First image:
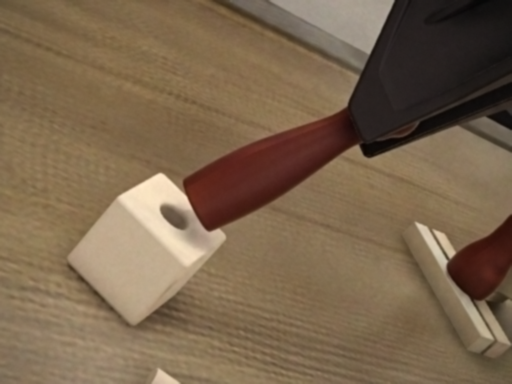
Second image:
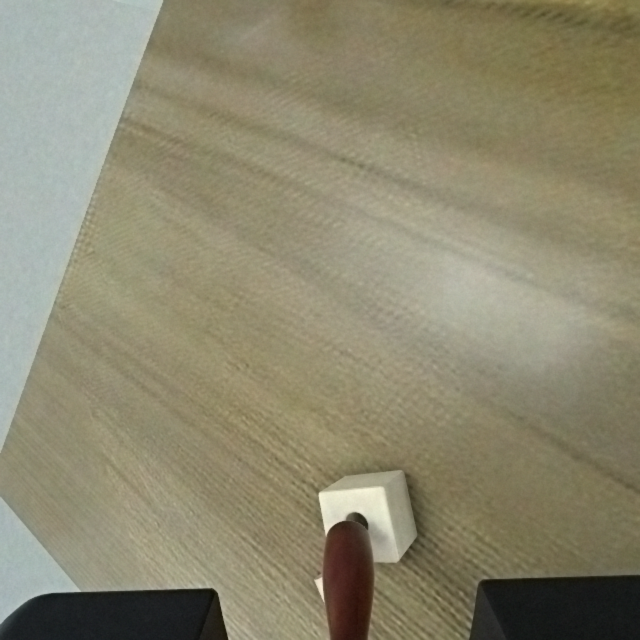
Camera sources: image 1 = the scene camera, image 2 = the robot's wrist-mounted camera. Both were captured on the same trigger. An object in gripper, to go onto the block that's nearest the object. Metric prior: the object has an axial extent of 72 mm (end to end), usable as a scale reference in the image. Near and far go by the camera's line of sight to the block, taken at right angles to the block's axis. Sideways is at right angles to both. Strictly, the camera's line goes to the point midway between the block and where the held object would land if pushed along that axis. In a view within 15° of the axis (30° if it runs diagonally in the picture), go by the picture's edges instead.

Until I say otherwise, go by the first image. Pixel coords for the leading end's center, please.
[195, 206]
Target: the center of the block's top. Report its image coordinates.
[175, 216]
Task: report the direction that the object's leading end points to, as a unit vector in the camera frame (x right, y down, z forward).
[-0.89, 0.44, 0.07]
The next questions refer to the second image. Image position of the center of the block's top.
[355, 526]
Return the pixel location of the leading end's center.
[348, 539]
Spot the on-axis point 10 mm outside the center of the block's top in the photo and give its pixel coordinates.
[345, 535]
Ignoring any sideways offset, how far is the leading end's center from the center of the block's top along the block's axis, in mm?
7.3 mm
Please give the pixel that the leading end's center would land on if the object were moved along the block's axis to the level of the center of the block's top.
[355, 532]
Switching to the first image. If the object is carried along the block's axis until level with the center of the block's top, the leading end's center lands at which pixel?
[180, 222]
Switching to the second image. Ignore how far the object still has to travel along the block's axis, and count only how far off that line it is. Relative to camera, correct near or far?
Near
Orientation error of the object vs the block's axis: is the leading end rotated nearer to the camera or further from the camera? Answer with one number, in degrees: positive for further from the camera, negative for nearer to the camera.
+7
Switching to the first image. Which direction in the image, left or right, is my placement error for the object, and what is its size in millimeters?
Right, 2.3 mm
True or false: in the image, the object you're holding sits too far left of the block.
False
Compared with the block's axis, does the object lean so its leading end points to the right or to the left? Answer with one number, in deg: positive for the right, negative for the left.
-22
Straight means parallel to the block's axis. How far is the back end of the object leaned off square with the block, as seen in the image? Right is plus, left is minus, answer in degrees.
22°
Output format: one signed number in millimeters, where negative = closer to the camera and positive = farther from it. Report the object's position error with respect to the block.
-1.2
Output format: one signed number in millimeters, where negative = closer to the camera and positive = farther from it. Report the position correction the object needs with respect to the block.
1.2
